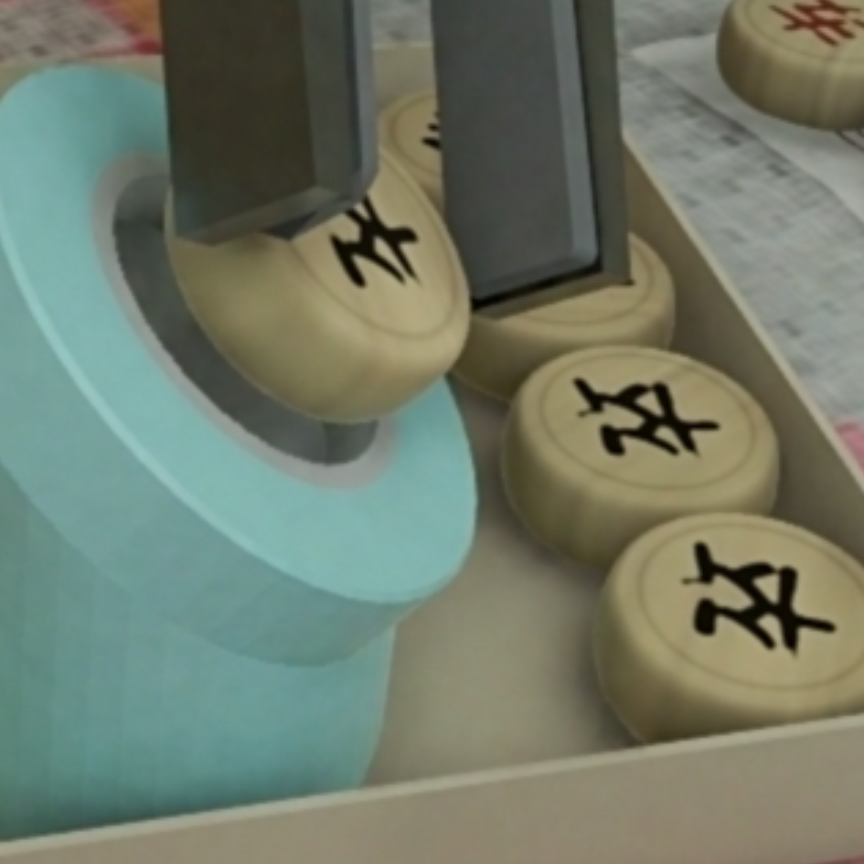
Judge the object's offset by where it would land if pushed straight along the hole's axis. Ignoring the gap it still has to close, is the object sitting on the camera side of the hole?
No
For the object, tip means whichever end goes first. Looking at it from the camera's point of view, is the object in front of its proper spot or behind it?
behind
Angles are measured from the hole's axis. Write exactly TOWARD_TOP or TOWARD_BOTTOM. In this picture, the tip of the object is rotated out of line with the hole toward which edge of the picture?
TOWARD_TOP
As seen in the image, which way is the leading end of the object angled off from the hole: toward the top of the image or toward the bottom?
top
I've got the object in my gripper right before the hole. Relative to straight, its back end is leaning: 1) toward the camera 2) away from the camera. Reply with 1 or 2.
1
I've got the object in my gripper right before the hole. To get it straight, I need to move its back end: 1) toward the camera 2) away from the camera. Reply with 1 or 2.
2
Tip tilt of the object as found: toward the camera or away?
As found, the tip is tilted 7° away from the camera.
